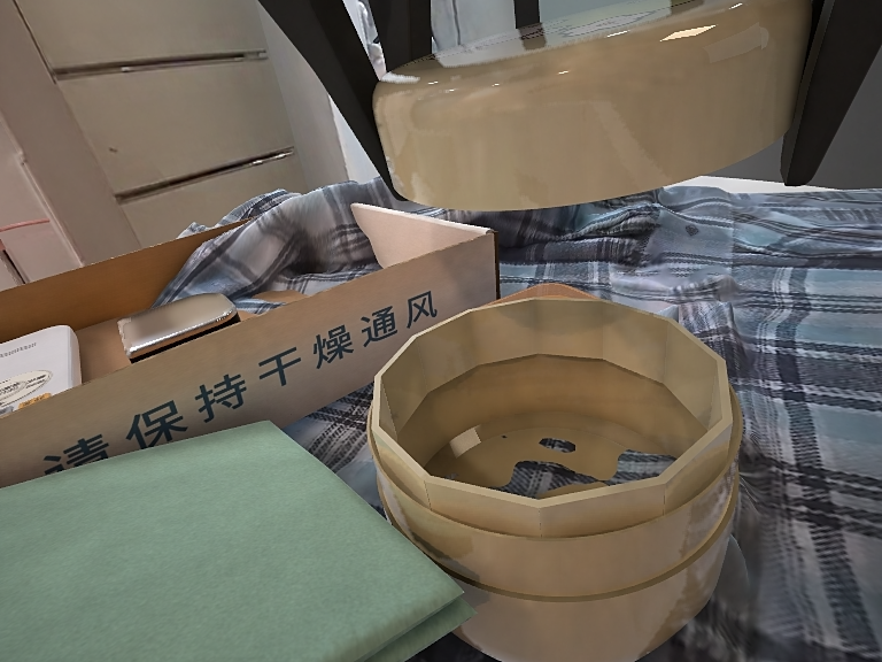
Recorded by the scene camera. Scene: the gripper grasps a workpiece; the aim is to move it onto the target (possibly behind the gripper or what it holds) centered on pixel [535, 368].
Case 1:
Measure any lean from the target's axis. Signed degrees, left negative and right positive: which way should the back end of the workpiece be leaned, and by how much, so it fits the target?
+2°

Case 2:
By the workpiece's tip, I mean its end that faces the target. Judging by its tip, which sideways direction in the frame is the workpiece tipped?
Right

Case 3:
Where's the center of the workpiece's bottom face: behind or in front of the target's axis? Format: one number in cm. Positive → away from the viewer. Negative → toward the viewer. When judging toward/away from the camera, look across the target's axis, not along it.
2.58

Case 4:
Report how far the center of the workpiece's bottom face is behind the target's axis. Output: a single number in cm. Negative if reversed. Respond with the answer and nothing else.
2.58

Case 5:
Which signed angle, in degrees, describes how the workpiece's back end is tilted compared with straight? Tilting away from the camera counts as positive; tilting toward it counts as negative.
-7°
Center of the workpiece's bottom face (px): (568, 136)
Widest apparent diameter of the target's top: 362 px
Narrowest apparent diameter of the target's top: 206 px
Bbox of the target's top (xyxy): [370, 296, 732, 503]
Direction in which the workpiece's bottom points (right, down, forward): [0.22, 0.81, 0.55]
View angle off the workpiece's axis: 76°
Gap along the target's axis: 3.96 cm
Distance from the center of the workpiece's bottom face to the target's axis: 2.73 cm
